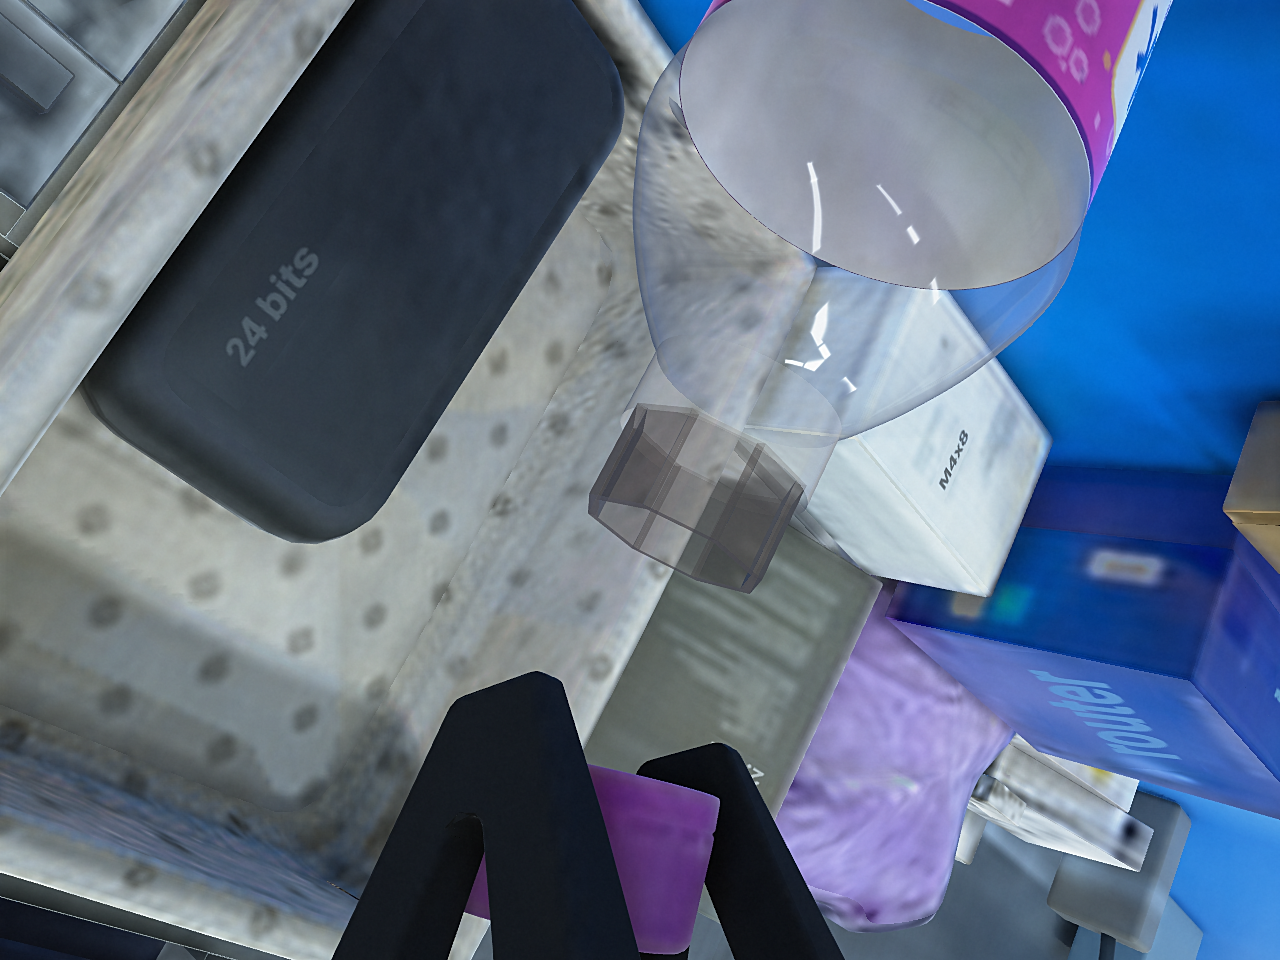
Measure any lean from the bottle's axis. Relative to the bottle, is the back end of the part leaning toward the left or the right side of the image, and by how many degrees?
Toward the right side, 14.6 degrees
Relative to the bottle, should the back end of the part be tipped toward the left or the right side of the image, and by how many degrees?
Toward the left side, 14.6 degrees
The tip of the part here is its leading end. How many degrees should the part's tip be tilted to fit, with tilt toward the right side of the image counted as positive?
14.6°
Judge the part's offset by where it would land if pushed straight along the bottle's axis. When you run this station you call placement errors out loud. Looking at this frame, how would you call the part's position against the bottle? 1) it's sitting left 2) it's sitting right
2
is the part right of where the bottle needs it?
yes
